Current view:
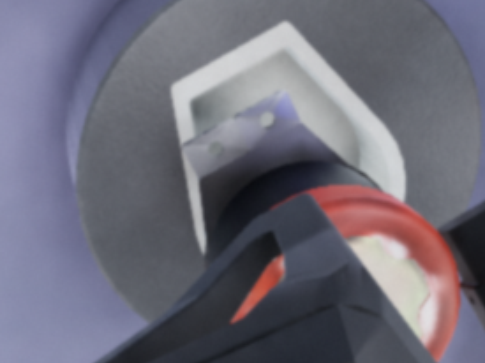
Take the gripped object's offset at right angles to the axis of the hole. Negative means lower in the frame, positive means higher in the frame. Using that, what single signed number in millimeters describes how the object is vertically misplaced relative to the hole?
-1.2 mm
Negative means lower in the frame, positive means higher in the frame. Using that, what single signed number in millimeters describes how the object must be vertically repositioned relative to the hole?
+1.2 mm
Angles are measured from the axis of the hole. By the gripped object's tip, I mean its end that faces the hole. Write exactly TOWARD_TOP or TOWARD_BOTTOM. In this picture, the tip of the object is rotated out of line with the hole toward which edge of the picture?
TOWARD_BOTTOM
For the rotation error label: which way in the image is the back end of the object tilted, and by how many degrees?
Left, 3.5°
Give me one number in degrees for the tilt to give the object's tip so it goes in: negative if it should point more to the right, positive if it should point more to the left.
+3.5°
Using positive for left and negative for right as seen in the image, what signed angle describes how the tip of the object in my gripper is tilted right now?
-3.5°
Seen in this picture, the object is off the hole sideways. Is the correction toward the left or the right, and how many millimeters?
Toward the right, 9.2 mm
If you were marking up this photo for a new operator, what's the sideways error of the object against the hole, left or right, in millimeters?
Left, 9.2 mm
